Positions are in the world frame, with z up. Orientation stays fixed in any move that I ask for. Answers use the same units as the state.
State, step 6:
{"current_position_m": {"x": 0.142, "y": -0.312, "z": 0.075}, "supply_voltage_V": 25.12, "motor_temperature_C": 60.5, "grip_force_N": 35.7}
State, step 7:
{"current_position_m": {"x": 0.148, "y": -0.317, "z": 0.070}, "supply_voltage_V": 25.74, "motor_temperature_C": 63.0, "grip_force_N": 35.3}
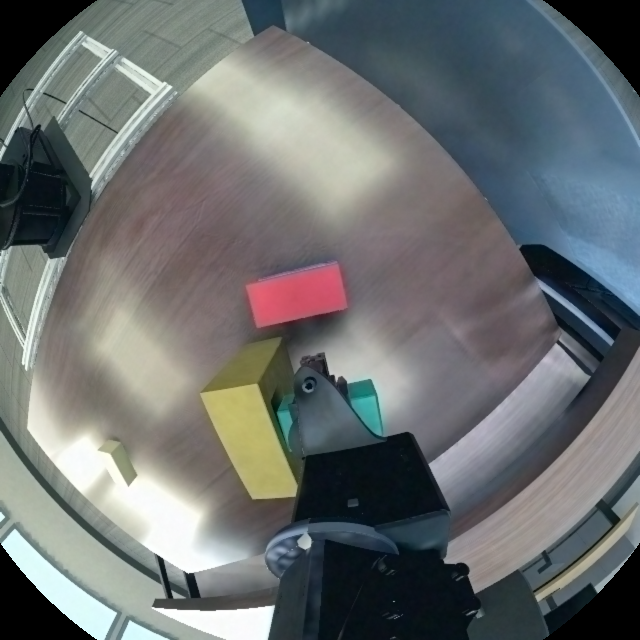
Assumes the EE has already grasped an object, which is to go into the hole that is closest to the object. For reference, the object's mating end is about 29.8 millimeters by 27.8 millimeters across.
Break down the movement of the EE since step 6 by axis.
{"x": 0.006, "y": -0.005, "z": -0.005}
